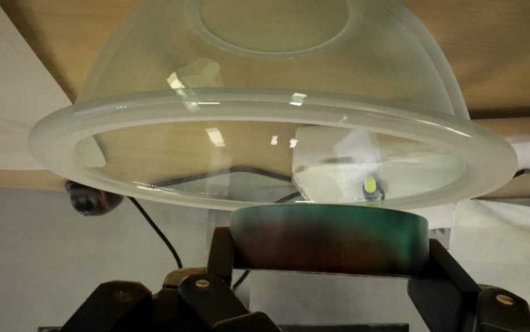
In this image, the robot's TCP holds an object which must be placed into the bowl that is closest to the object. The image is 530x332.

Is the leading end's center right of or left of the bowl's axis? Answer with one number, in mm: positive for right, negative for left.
23.1
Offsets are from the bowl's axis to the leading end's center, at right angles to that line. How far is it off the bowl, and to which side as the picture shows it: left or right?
23.1 mm to the right
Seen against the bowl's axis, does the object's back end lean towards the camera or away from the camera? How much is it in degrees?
Away, 0.1°
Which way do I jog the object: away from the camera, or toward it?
away
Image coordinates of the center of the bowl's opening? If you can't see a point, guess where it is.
(264, 185)
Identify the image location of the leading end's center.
(325, 218)
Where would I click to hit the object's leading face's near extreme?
(334, 203)
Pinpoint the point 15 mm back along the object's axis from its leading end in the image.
(324, 262)
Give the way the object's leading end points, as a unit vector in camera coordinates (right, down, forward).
[0.06, -0.98, 0.20]
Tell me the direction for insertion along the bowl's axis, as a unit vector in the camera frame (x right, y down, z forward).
[0.06, -0.98, 0.20]
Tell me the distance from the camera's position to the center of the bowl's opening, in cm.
19.3 cm
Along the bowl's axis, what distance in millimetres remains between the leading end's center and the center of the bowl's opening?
15.7 mm
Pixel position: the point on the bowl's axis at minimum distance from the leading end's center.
(262, 223)
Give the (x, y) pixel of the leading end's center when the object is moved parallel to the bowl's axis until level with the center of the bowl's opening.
(326, 173)
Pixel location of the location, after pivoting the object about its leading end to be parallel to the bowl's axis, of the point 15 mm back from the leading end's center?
(324, 262)
